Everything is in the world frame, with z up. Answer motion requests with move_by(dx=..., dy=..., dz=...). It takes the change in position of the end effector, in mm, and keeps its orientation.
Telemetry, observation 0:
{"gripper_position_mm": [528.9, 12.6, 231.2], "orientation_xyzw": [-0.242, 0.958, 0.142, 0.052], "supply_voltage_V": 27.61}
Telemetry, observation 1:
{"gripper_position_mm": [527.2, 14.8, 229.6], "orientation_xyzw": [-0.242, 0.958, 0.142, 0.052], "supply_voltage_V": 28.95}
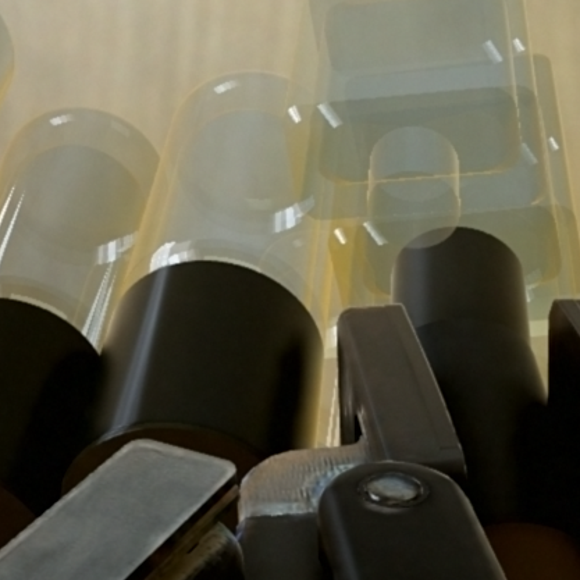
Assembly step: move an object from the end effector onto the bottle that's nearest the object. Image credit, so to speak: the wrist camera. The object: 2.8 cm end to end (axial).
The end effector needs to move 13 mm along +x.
move_by(dx=13.0, dy=0.0, dz=0.0)
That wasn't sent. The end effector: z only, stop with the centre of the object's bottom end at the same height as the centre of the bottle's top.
move_by(dx=0.0, dy=0.0, dz=-33.4)
